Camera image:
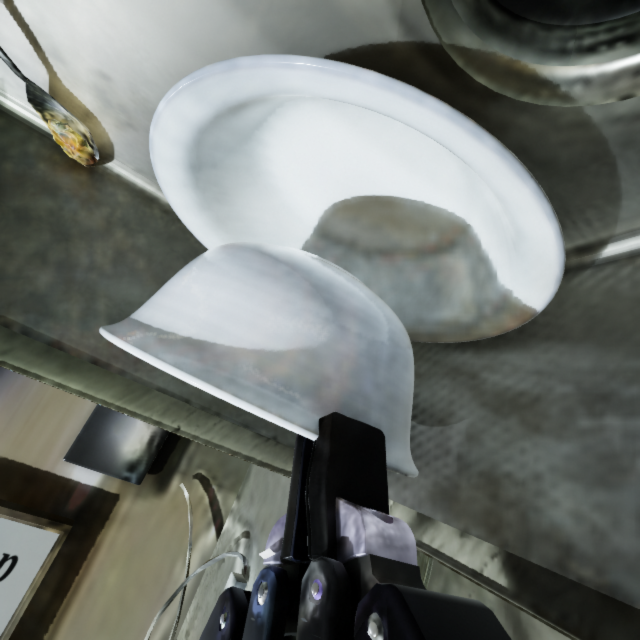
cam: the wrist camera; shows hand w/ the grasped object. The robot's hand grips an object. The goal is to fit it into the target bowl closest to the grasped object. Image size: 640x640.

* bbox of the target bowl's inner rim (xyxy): [164, 79, 549, 339]
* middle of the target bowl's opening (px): (339, 255)
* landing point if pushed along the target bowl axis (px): (326, 266)
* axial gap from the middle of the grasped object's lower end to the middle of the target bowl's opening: 8 mm
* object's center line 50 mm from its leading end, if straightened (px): (280, 372)
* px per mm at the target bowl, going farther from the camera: 1.0
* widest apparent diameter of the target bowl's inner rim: 408 px
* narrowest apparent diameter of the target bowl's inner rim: 223 px

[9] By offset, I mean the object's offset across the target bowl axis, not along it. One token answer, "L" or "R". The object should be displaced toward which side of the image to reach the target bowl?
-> R

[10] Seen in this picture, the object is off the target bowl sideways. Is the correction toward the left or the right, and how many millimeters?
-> Toward the right, 4 mm
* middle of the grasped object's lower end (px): (320, 279)

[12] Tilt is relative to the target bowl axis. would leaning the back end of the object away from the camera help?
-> no

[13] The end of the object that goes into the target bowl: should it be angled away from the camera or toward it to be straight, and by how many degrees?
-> Away from the camera, 6°

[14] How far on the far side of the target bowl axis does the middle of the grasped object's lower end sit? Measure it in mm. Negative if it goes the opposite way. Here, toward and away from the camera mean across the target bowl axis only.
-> 15

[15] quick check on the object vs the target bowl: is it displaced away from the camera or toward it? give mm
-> away from the camera, 15 mm

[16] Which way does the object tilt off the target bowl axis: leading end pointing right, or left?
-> right

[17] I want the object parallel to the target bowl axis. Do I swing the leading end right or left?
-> left
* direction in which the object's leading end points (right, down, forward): [0.41, -0.89, 0.21]
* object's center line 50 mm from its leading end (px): (277, 371)
